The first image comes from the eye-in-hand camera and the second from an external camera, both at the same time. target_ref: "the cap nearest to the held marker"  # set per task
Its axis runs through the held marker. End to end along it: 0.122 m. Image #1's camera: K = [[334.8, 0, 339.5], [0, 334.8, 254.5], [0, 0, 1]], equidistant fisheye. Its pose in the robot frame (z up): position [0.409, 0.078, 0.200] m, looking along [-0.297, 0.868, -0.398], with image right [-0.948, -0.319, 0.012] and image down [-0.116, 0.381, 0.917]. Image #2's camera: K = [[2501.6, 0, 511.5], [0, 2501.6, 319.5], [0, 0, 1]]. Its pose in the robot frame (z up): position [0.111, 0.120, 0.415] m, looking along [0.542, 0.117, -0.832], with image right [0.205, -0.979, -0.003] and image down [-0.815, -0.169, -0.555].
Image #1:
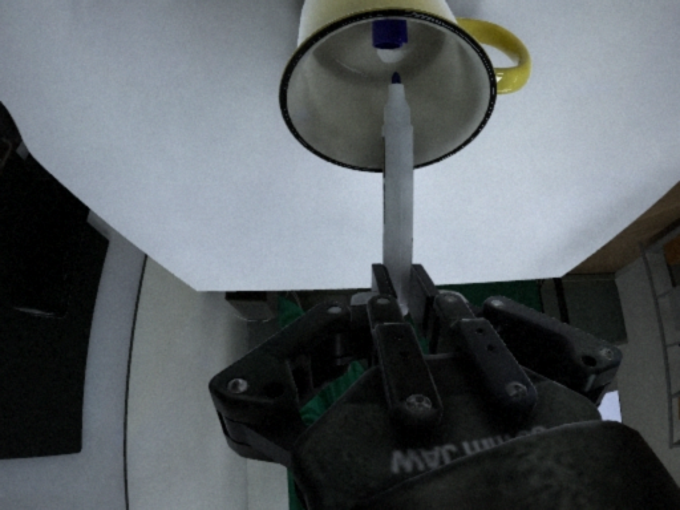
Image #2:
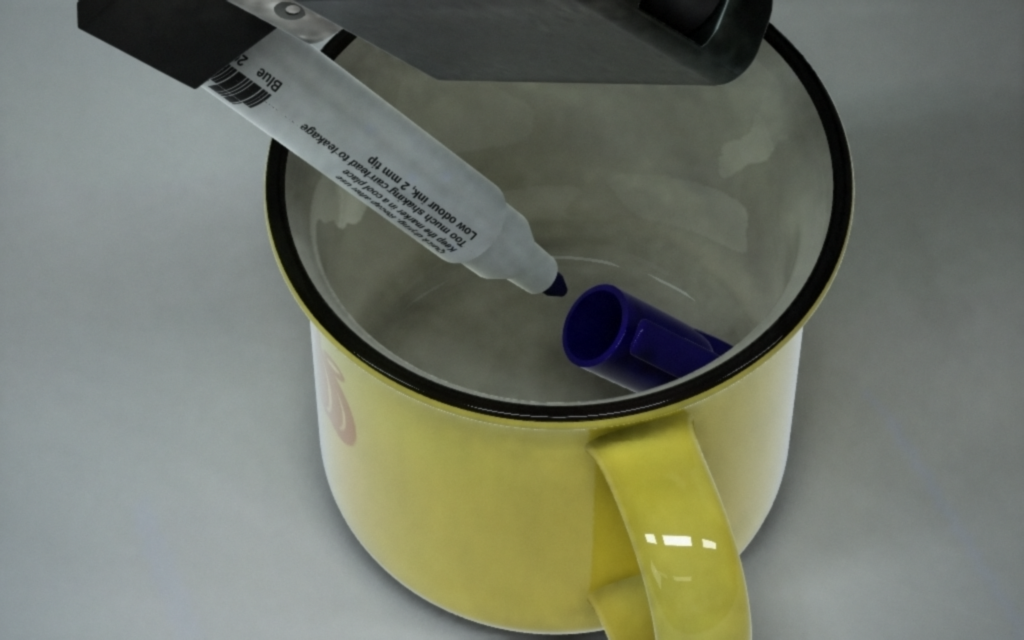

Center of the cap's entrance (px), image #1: (387,45)
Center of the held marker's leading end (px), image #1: (395,71)
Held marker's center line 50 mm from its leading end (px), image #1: (398,169)
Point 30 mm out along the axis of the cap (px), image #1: (388,100)
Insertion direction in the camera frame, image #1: [-0.02, -0.94, -0.34]
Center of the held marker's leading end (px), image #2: (564,292)
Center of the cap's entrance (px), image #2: (594,325)
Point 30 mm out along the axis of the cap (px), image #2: (477,268)
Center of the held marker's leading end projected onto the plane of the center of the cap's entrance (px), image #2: (623,321)
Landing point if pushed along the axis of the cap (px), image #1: (394,42)
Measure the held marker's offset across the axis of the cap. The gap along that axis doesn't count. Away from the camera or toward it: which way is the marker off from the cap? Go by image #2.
toward
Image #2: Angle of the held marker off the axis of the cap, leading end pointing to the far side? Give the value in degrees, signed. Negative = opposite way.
+5
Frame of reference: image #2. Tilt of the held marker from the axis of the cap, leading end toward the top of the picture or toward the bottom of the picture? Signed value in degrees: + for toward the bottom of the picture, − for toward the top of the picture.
+7
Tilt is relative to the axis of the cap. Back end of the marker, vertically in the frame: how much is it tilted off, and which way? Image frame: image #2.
7°, up
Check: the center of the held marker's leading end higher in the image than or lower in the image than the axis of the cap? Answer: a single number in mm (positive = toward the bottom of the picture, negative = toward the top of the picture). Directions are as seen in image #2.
-3
